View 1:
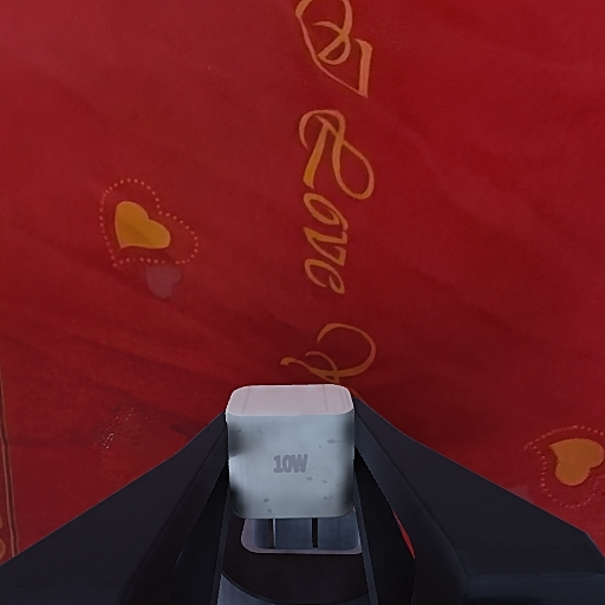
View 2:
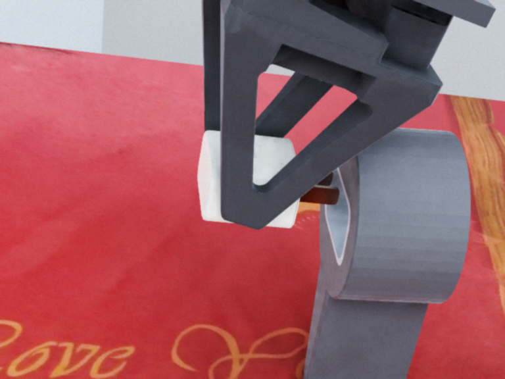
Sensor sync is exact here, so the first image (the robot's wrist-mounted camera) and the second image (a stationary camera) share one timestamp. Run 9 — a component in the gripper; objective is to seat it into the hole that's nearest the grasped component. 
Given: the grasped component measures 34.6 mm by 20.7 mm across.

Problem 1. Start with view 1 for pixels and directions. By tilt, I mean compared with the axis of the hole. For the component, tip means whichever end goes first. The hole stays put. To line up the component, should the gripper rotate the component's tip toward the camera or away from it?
Rotate the tip 3° toward the camera.
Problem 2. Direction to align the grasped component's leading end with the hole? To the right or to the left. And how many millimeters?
Right, 3.9 mm
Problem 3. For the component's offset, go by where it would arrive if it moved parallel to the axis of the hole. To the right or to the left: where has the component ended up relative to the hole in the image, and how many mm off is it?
To the left, 3.9 mm
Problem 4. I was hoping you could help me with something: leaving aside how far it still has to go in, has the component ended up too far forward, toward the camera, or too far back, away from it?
forward
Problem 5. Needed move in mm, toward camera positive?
-12.0 mm
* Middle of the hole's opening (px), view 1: [306, 526]
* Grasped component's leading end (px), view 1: [293, 542]
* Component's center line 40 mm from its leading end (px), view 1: [290, 418]
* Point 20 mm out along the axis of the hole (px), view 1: [306, 469]
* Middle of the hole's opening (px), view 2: [336, 211]
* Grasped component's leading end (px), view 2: [335, 187]
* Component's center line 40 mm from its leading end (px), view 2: [221, 175]
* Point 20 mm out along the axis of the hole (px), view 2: [281, 207]
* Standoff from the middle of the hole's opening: 3.3 mm
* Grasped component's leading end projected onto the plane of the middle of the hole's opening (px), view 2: [344, 187]
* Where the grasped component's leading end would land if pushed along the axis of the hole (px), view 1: [293, 552]
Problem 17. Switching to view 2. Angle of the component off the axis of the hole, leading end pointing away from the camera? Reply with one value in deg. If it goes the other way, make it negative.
2
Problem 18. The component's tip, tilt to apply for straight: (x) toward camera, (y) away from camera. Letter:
x
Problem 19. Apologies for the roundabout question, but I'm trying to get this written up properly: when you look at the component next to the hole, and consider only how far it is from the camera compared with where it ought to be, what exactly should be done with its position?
Move it farther from the camera
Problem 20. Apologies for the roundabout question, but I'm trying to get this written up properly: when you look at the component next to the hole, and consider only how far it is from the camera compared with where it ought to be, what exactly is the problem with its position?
It's too close to the camera
